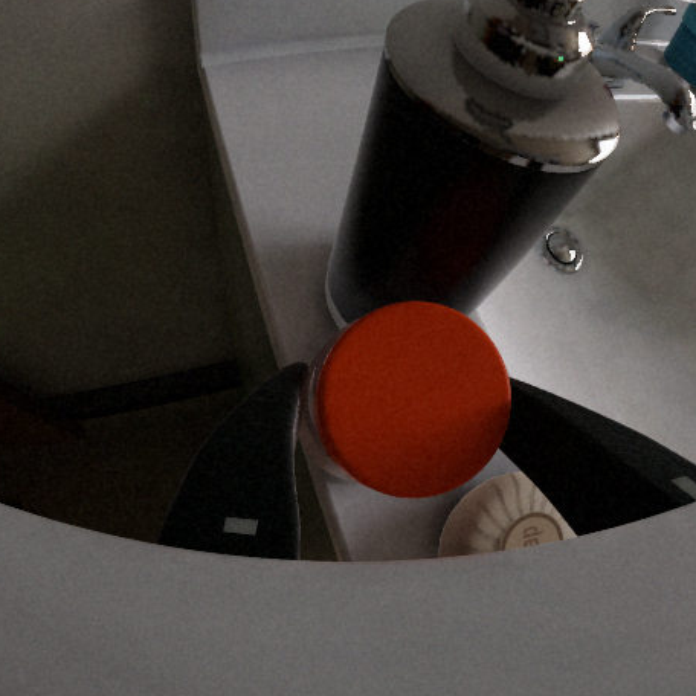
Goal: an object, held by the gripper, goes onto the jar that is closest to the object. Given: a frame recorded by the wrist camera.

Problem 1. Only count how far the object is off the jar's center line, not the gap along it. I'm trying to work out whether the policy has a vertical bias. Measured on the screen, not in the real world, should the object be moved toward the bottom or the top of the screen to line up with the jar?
Top
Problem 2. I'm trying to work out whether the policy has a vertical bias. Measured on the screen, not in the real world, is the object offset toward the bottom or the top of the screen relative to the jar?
Bottom
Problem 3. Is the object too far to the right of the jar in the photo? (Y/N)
Y
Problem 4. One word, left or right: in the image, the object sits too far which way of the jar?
right
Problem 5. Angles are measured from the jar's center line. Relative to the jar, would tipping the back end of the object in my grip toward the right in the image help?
Yes
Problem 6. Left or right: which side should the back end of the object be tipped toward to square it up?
Right
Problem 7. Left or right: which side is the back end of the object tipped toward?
Left
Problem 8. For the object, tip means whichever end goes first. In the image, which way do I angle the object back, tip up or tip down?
Tip down
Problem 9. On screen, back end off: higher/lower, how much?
Lower, 7°
